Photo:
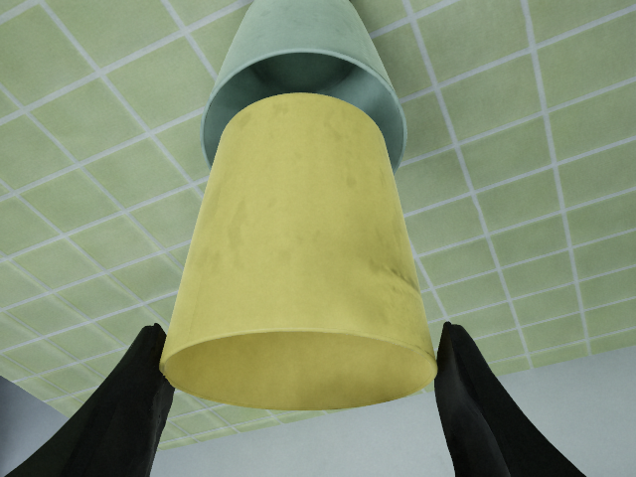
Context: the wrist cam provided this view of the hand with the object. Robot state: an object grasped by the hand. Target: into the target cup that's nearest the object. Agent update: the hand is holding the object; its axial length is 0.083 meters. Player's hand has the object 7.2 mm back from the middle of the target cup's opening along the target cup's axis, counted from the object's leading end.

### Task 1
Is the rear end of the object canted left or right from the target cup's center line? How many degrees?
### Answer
1 deg left

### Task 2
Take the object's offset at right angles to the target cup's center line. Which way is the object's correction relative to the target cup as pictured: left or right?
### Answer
Right

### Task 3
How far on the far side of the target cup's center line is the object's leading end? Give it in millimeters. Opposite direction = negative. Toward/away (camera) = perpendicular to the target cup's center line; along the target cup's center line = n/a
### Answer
-5.4

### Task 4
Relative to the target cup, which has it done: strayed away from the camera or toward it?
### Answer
toward

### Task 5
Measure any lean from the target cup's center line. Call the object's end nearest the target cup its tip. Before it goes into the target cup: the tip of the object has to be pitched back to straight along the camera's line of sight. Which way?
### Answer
Away from the lens
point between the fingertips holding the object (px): (299, 354)
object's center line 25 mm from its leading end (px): (301, 205)
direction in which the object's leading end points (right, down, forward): [-0.01, -0.87, 0.50]
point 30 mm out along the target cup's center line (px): (305, 201)
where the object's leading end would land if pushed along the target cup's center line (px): (302, 133)
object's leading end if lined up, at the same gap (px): (304, 157)
